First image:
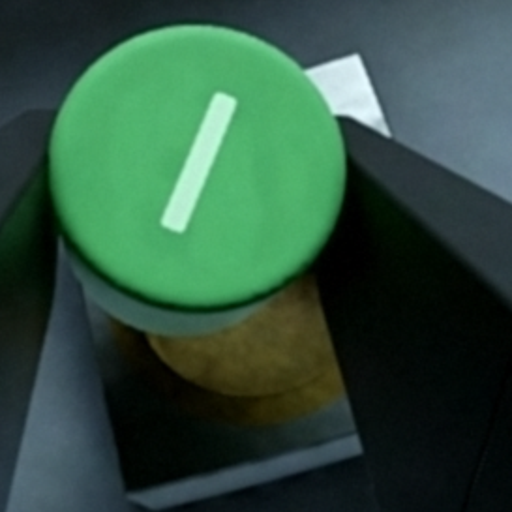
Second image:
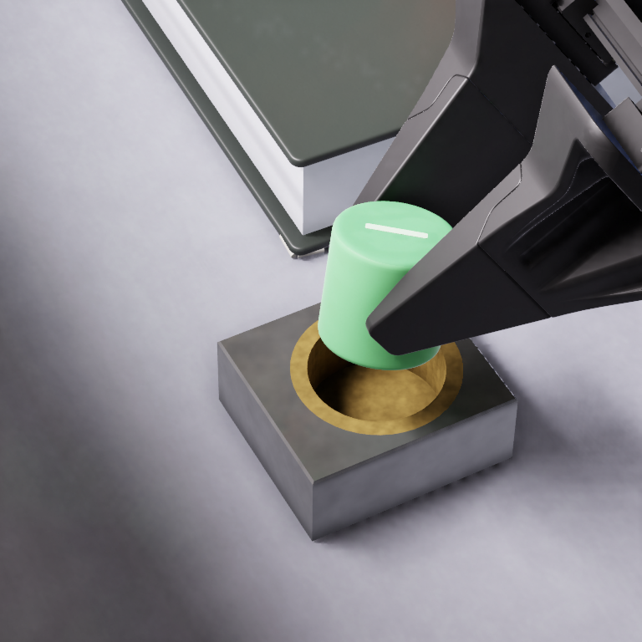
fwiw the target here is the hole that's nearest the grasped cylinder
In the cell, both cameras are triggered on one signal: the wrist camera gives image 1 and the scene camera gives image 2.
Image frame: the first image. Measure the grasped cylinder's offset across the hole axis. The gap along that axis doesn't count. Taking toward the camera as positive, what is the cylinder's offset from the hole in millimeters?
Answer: -4.0 mm
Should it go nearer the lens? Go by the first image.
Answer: Yes
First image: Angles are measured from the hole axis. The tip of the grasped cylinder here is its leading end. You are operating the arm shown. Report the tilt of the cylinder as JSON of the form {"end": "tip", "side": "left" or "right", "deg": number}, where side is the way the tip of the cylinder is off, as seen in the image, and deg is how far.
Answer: {"end": "tip", "side": "left", "deg": 9}
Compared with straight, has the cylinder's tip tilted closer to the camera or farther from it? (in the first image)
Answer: Farther from the camera.
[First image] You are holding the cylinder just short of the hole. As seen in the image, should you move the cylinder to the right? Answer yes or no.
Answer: Yes
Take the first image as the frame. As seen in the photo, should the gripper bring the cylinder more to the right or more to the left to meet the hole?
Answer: It should bring it more to the right.
